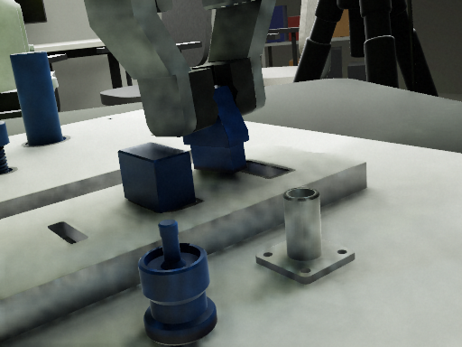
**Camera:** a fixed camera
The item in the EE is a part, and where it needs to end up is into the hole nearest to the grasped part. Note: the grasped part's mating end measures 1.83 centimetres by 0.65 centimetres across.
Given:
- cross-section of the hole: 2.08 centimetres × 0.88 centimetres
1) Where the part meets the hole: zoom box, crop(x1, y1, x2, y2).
crop(130, 50, 320, 240)
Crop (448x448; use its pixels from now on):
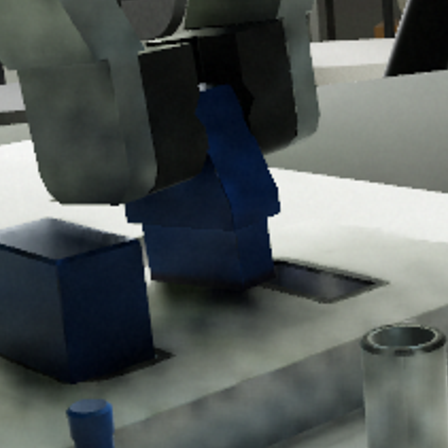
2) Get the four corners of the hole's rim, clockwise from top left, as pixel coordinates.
(231, 273), (278, 259), (377, 282), (329, 299)
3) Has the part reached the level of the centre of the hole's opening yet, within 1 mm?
yes
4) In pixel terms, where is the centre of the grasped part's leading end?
(212, 279)
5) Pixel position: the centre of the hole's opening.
(302, 278)
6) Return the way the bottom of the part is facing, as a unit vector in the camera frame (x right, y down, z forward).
[0.15, 0.95, 0.27]
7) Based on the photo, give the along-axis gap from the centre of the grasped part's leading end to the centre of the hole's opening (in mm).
1.0
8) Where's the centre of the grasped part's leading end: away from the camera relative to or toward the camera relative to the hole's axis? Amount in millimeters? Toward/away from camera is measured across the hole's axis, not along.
0.4 mm away
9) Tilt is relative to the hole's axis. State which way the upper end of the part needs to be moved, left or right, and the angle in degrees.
Right, 3 degrees
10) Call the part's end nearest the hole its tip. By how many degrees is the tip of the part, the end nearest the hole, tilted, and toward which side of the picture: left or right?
3° to the right
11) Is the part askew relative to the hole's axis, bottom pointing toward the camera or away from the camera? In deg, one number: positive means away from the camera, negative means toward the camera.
-1
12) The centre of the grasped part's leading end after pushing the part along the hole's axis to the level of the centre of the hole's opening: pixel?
(212, 285)
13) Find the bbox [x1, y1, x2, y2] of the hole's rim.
[231, 259, 377, 299]
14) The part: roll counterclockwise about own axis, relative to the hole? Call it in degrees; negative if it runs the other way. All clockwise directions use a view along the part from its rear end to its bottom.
9
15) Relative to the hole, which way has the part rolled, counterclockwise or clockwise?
counterclockwise
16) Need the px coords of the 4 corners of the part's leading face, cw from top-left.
(150, 280), (182, 267), (276, 277), (244, 291)
